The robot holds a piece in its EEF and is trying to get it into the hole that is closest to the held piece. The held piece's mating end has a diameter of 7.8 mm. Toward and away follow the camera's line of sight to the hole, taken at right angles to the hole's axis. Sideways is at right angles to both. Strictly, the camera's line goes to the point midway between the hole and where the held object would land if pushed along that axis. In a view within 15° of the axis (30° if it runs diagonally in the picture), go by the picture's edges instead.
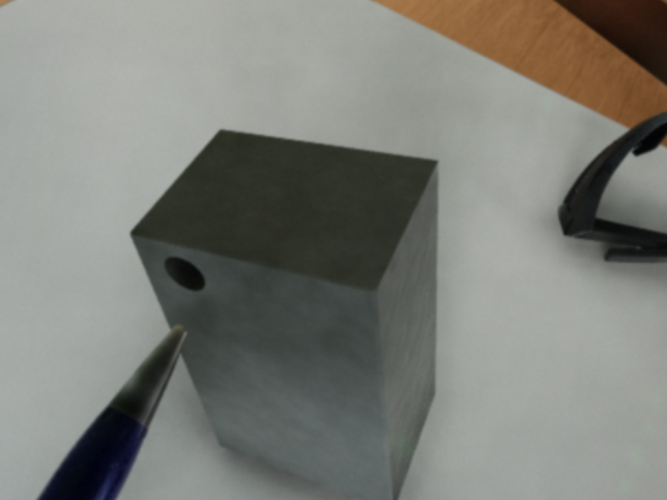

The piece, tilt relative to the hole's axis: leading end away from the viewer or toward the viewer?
toward

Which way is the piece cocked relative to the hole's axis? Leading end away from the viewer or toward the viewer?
toward
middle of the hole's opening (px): (184, 274)
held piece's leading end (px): (182, 328)
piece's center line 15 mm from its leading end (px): (139, 398)
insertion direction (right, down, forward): [0.43, -0.66, 0.61]
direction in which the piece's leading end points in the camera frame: [0.45, -0.79, 0.42]
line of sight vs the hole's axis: 59°
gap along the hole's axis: 10.4 mm
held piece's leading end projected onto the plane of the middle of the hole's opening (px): (209, 289)
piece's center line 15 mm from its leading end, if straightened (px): (137, 391)
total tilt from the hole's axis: 13°
